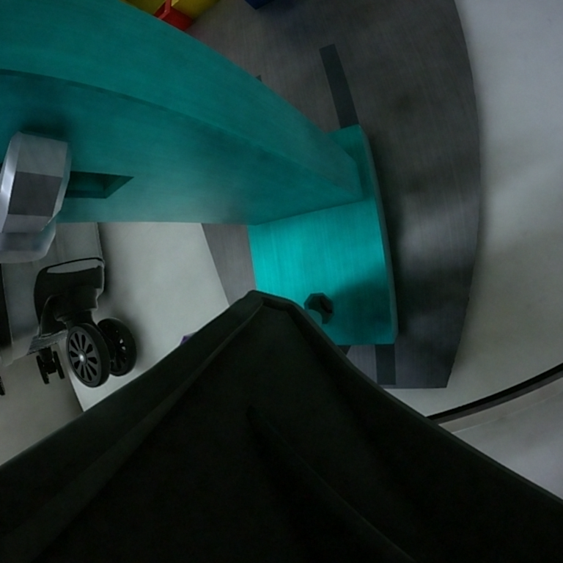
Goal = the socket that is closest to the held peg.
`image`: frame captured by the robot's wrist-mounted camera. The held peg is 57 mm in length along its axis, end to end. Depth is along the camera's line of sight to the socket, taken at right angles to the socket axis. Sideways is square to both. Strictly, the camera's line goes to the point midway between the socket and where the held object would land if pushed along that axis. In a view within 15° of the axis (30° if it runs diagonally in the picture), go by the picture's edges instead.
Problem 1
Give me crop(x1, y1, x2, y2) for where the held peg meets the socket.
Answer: crop(270, 260, 370, 360)
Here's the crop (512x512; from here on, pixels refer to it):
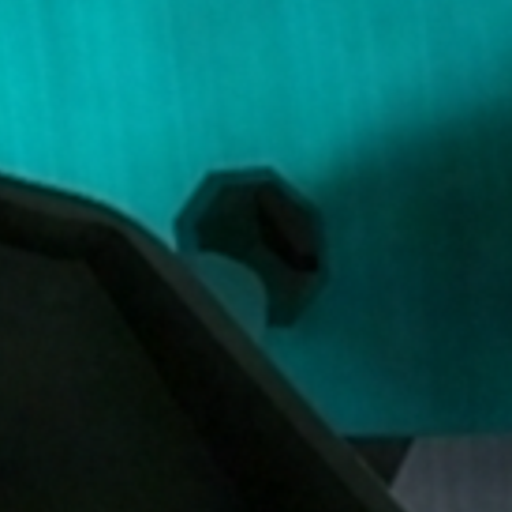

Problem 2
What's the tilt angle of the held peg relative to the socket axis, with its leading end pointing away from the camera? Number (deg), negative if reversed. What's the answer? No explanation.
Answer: +1

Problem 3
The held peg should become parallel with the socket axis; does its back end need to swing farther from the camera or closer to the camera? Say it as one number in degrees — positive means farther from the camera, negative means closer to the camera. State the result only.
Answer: +1

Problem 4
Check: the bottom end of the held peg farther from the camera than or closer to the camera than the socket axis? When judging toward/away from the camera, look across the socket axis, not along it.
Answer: farther

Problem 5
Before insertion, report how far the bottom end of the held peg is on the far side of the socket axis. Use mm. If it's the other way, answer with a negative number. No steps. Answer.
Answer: +2.6

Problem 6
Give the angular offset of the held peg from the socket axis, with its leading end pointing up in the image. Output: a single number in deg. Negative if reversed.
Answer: -1

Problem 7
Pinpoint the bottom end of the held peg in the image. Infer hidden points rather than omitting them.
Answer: (234, 297)

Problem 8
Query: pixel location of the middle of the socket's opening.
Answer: (249, 249)

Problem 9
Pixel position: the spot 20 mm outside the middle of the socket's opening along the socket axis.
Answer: (116, 323)

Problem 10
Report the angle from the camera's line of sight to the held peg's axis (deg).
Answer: 27°

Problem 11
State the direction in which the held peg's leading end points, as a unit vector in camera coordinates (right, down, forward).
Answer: [0.49, -0.11, 0.86]

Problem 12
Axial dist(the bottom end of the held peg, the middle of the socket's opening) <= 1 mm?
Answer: yes

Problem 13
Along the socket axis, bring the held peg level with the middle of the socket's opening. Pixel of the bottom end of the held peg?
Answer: (237, 294)
